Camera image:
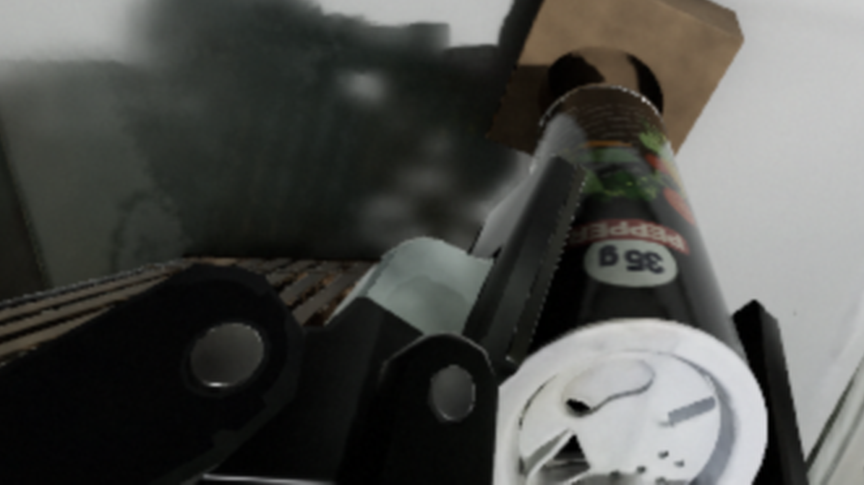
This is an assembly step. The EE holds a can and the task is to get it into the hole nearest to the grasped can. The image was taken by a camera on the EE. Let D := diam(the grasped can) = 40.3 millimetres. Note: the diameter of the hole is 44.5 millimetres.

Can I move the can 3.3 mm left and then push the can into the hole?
Not yet. Swing the can's rear end 6° left and 11° to the far side, pivoting on its leading end. Then make that move, and slide it straight in.
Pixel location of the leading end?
(602, 144)
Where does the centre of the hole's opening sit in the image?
(600, 103)
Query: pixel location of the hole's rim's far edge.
(590, 154)
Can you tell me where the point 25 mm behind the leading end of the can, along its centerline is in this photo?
(605, 187)
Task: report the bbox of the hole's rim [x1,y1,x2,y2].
[538, 46, 663, 155]
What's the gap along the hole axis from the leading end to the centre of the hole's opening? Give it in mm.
24.6 mm
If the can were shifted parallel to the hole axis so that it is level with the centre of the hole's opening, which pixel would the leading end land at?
(610, 102)
